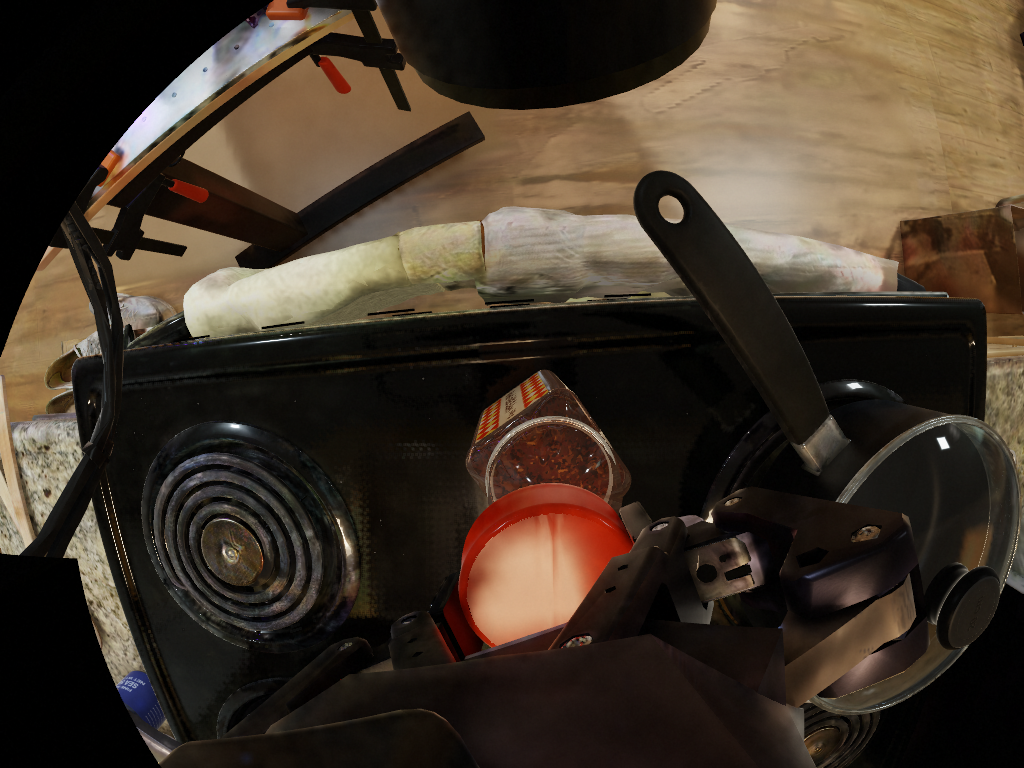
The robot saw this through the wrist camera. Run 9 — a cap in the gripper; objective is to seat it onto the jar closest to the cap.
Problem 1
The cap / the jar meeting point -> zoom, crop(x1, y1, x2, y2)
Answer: crop(390, 360, 730, 700)
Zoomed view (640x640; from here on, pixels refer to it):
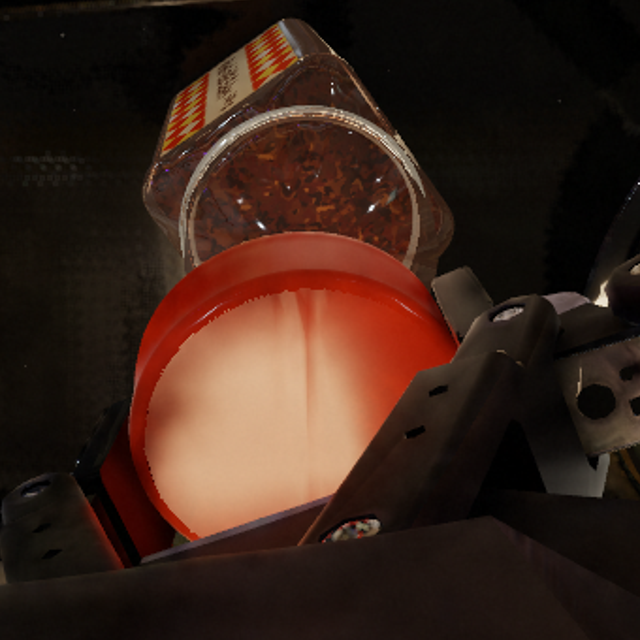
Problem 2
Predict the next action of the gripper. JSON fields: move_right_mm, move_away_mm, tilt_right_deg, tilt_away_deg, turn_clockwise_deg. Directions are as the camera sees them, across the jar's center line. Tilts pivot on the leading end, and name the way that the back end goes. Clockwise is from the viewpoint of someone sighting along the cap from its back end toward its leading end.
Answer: {"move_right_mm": 7.7, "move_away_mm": -13.3, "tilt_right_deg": 0, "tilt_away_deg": 0, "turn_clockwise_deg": 0}
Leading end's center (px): (295, 380)
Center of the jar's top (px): (313, 259)
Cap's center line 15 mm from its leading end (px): (302, 418)
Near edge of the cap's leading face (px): (264, 232)
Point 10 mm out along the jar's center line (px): (317, 275)
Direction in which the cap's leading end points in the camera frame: [-0.01, -0.11, 0.99]
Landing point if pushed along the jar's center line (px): (287, 328)
